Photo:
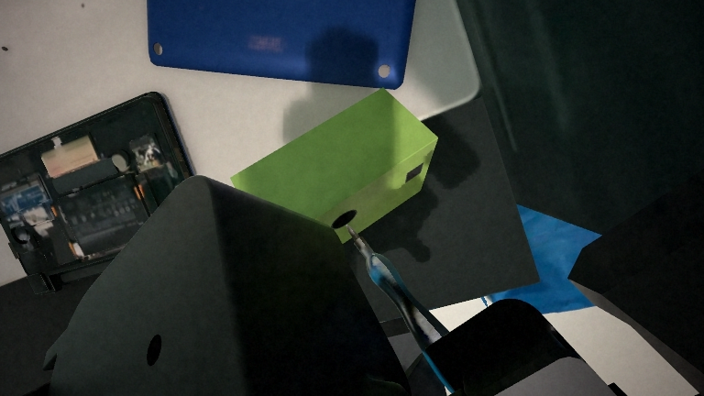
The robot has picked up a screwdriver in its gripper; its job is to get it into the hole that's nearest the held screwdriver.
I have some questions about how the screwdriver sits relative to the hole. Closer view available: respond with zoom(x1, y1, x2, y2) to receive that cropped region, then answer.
zoom(280, 190, 410, 320)
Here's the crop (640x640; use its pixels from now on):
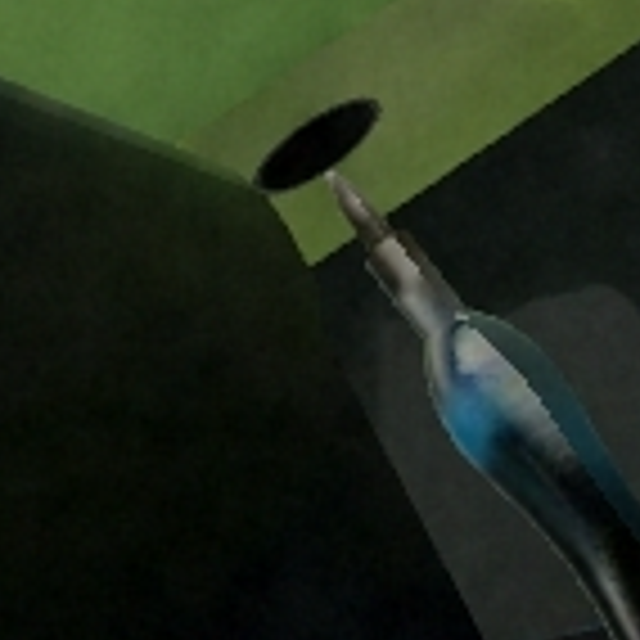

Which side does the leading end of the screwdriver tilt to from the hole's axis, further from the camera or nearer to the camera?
nearer
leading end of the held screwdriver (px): (328, 172)
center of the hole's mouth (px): (317, 147)
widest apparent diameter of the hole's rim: 137 px
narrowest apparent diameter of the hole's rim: 47 px
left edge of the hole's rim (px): (261, 187)
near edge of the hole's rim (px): (303, 127)
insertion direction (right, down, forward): [-0.55, -0.73, 0.40]
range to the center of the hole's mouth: 14.9 cm
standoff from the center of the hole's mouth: 4.1 mm
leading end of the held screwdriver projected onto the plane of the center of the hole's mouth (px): (310, 146)
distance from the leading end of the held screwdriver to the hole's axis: 2.1 mm
